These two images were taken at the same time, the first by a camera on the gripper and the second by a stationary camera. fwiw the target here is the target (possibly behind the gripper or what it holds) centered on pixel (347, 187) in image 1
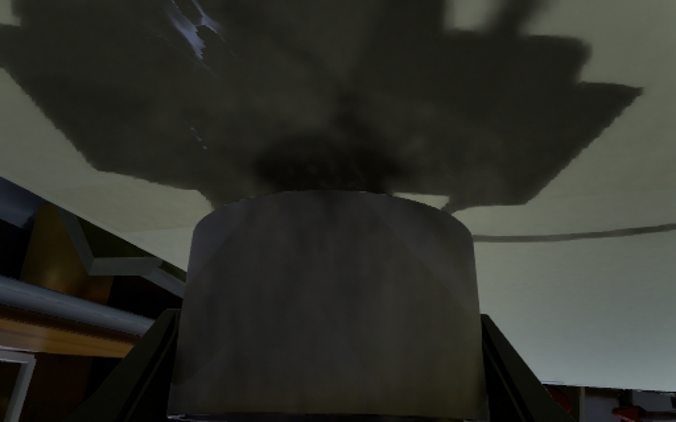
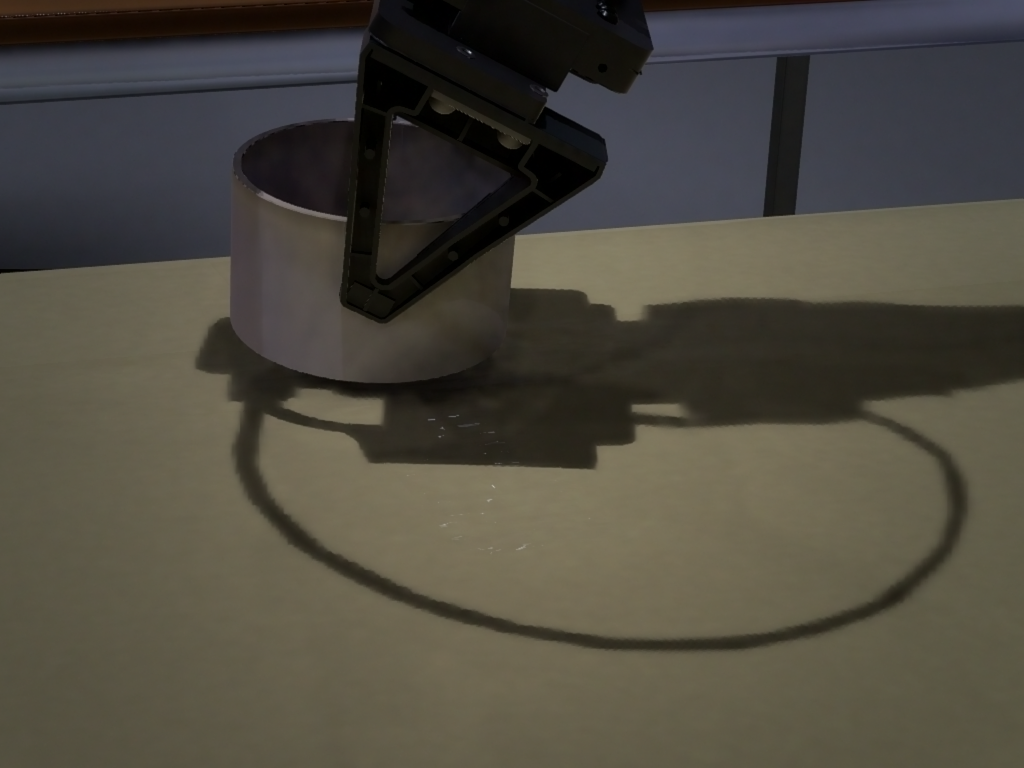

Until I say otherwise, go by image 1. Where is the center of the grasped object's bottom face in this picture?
[332, 250]
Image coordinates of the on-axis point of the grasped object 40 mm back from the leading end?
[329, 390]
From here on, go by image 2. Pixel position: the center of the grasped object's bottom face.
[369, 318]
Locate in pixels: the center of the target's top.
[389, 378]
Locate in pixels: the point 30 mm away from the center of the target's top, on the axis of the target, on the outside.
[389, 285]
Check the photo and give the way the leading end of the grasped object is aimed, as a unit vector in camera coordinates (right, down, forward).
[-0.08, 0.88, 0.46]
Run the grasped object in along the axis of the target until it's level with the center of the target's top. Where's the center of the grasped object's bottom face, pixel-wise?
[369, 374]
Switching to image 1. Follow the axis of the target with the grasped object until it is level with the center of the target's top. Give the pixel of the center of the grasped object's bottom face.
[337, 194]
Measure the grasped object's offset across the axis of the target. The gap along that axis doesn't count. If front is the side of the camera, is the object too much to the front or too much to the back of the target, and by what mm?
Too much to the back, 6.0 mm.
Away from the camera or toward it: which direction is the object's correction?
Toward the camera.
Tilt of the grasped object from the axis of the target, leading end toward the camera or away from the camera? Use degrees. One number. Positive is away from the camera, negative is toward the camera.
3
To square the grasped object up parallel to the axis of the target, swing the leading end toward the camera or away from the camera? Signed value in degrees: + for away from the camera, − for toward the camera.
-3
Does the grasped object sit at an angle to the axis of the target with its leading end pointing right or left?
left
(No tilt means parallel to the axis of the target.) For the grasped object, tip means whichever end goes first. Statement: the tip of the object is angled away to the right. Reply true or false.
false
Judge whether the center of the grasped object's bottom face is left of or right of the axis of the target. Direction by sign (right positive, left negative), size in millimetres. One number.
-2.9
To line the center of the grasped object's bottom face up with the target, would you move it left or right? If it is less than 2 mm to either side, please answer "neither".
right
